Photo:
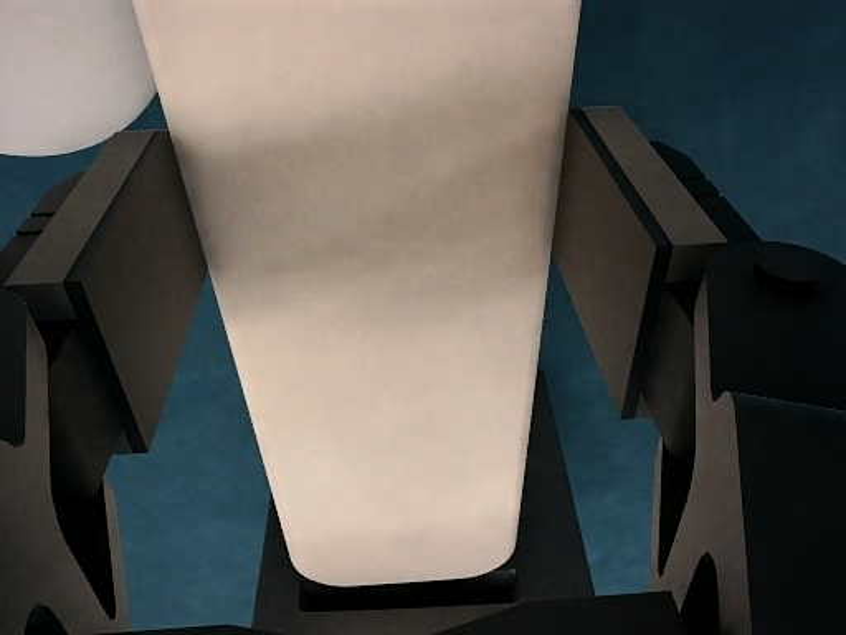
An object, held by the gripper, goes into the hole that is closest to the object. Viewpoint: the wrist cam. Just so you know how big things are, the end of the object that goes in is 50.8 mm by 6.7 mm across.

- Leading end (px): x=405, y=572
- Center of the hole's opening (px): x=409, y=591
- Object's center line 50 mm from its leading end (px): x=395, y=438
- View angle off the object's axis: 29°
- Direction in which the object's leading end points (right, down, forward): [0.02, 0.75, 0.66]
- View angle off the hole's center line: 27°
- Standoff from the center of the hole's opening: 3.2 mm
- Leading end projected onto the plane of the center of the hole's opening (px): x=406, y=579
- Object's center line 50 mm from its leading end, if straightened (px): x=393, y=440
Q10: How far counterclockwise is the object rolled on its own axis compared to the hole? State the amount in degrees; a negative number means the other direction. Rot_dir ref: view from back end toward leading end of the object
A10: 2
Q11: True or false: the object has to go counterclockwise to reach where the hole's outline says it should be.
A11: False.
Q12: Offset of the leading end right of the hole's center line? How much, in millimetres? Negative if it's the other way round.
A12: -0.4
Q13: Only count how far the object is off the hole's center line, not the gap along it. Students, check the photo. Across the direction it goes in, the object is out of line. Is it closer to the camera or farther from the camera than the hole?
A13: Farther
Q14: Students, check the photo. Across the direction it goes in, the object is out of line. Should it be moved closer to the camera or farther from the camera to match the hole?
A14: Closer
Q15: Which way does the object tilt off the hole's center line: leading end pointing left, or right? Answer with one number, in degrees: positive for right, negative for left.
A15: 0
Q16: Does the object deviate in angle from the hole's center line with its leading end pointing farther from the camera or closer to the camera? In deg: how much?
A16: Closer, 1°
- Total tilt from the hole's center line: 1°
